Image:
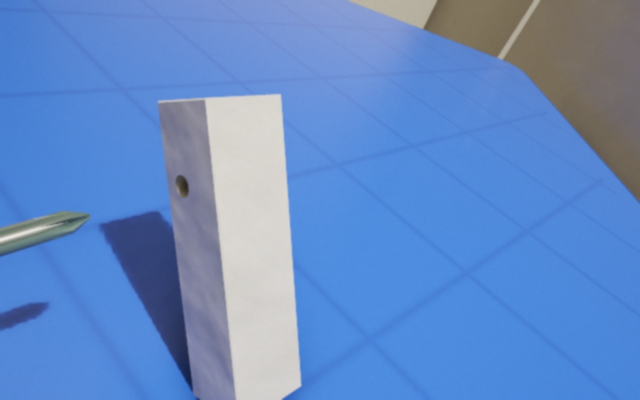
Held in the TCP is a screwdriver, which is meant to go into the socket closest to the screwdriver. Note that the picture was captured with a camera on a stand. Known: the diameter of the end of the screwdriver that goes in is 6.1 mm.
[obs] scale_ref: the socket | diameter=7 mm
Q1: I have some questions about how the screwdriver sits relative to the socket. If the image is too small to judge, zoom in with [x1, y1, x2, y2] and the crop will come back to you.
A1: [0, 70, 240, 310]
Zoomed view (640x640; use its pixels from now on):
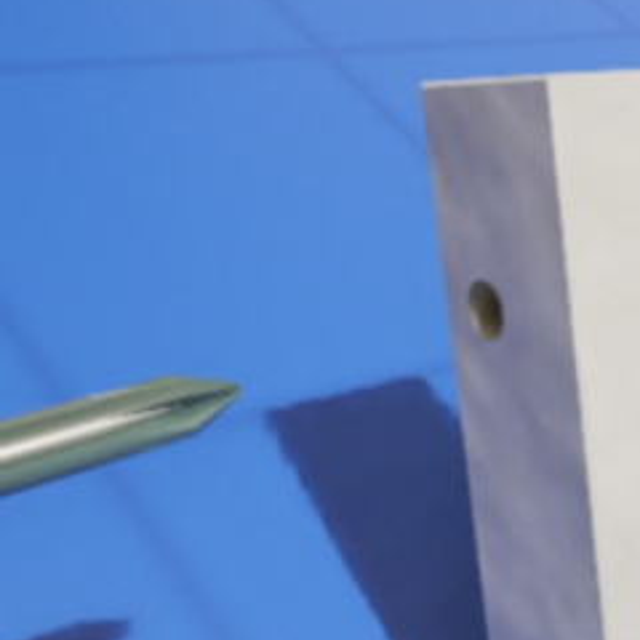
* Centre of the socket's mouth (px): (485, 310)
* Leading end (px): (237, 388)
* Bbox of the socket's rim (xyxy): [468, 279, 503, 341]
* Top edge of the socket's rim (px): (478, 279)
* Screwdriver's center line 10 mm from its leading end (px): (122, 423)
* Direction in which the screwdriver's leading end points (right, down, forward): [0.70, -0.28, 0.65]
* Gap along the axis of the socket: 28 mm
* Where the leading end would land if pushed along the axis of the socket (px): (499, 333)
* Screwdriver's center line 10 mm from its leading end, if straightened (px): (122, 413)
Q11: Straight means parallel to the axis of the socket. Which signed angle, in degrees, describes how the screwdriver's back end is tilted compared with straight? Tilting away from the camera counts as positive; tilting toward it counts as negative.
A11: +4°
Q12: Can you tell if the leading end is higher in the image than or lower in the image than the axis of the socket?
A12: Lower
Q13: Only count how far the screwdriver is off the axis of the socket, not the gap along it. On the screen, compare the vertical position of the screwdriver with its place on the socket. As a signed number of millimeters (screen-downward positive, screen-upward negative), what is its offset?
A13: +3 mm
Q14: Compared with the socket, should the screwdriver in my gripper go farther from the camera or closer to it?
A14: It should go farther from the camera.
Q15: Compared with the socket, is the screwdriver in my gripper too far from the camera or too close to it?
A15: It's too close to the camera.
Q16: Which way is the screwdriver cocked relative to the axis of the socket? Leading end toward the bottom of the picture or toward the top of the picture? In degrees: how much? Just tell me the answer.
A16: 5° up
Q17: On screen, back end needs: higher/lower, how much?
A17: Higher, 5°
